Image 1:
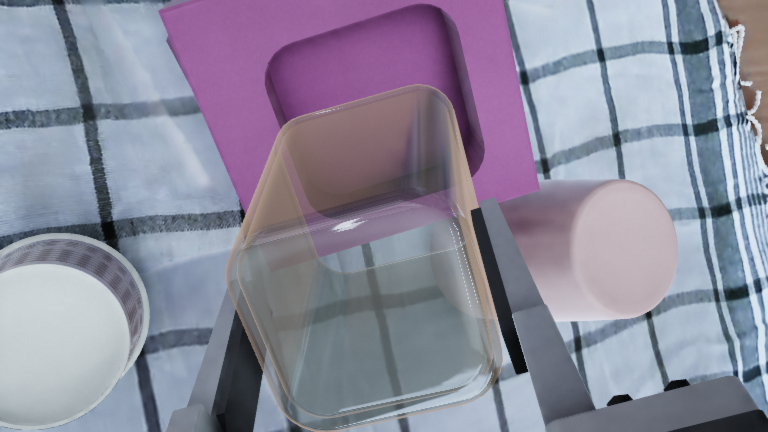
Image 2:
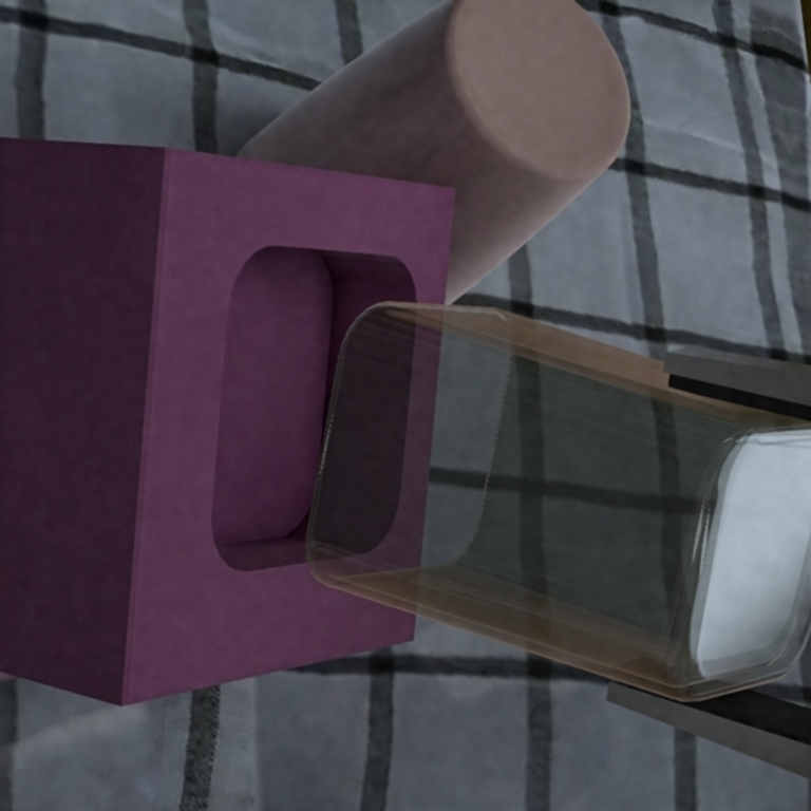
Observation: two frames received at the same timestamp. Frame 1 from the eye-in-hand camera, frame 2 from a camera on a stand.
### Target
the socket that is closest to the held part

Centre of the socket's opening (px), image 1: (379, 118)
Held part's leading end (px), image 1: (379, 186)
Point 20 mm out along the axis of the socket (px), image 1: (385, 137)
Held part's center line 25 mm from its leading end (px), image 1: (377, 213)
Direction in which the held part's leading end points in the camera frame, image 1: [0.02, -0.39, 0.92]
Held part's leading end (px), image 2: (413, 442)
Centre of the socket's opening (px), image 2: (320, 407)
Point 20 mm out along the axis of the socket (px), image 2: (395, 419)
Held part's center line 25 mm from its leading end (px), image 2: (501, 471)
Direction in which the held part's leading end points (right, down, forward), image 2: [-0.76, -0.23, 0.61]
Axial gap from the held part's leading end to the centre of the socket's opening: 12.3 mm
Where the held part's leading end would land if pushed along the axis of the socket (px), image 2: (369, 435)
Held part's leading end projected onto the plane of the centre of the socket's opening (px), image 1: (376, 173)
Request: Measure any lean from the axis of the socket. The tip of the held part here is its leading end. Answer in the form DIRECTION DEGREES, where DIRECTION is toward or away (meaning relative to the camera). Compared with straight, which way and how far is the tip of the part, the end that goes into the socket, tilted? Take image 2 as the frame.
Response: away 3.9
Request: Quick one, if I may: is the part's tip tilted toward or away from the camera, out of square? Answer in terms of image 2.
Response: Away
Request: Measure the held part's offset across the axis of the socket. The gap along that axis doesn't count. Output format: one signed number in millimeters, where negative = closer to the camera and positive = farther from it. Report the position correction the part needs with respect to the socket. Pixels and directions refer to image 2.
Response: -20.4
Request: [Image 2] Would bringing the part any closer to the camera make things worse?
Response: No
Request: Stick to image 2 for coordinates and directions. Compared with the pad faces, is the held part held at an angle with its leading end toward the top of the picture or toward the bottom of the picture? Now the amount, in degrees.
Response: 0.2 deg down
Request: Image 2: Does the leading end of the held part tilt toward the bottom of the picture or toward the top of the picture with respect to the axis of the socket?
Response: Up
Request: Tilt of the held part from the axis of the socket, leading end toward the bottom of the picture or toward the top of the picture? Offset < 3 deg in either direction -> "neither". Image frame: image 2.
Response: Up
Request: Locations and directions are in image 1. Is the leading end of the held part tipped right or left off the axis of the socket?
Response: Right
